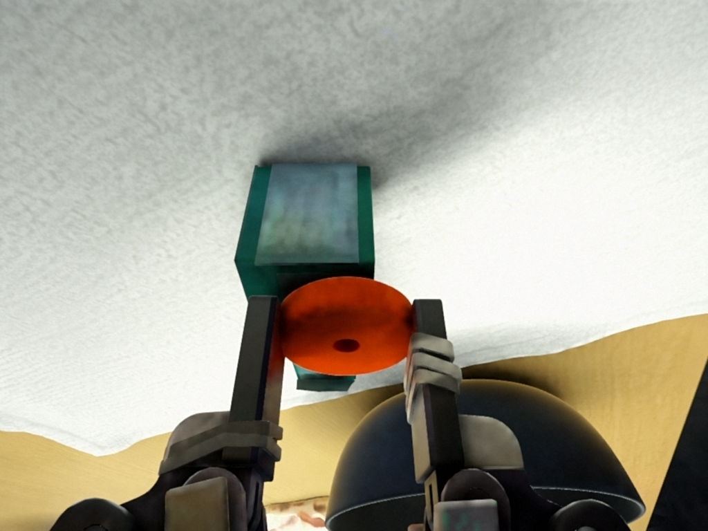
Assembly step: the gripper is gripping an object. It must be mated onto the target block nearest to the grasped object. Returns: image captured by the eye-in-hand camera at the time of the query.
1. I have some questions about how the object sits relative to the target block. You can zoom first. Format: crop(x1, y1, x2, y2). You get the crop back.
crop(140, 90, 550, 500)
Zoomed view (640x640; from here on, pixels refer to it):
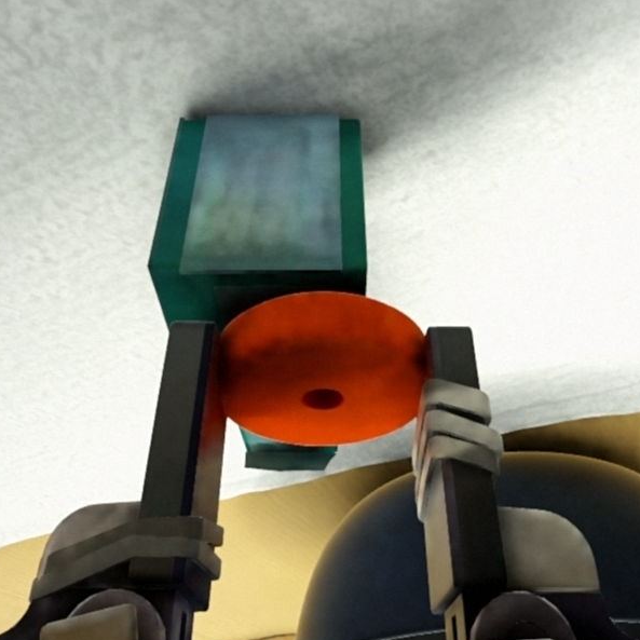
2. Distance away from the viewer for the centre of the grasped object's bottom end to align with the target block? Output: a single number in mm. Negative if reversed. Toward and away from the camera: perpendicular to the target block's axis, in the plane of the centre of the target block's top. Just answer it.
-2.9
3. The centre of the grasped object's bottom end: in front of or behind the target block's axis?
behind
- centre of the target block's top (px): (263, 318)
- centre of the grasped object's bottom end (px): (322, 352)
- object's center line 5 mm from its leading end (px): (322, 377)
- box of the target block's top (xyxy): [147, 268, 367, 361]
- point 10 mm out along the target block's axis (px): (260, 368)
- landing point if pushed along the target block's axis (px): (322, 330)
